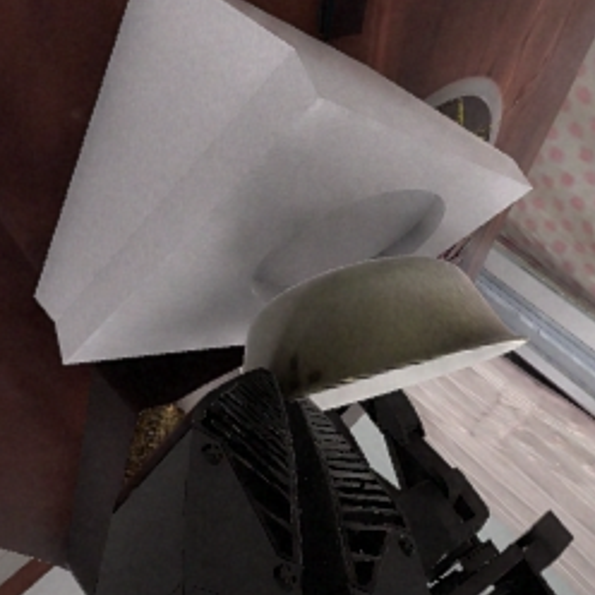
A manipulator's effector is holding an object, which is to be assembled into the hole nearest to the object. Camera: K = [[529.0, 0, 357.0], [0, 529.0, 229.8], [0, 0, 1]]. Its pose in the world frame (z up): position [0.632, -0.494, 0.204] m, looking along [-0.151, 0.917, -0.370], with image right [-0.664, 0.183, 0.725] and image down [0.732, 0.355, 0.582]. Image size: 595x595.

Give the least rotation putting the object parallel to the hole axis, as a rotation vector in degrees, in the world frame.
[3, -9, -1]
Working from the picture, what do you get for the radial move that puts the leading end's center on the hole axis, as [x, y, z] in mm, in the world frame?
[-4.6, 10.6, 2.0]
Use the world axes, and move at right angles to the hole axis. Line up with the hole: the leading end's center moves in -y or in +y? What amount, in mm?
Can't tell exactly from this view: somewhere between 6 mm +y and 18 mm +y. I'd look again from closer, or from another side.
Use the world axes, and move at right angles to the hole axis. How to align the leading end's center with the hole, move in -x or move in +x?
-x
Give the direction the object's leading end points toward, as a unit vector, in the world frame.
[-0.53, -0.06, -0.84]
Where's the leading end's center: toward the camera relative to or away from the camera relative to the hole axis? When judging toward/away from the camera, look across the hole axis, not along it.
Toward
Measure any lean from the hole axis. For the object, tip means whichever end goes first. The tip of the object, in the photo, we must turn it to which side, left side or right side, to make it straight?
left
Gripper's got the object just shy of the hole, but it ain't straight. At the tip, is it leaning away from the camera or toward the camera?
Toward
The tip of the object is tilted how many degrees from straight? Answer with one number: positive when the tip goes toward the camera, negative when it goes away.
+4°
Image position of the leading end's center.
[350, 282]
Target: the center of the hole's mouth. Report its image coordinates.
[351, 252]
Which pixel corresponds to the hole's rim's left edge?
[255, 297]
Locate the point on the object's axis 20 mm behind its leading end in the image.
[364, 332]
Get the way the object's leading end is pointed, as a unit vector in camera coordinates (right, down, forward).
[-0.27, -0.90, 0.34]
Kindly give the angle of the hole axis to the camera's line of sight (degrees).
68°
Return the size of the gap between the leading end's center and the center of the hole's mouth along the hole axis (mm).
15 mm
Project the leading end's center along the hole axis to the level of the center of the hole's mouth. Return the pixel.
[335, 250]
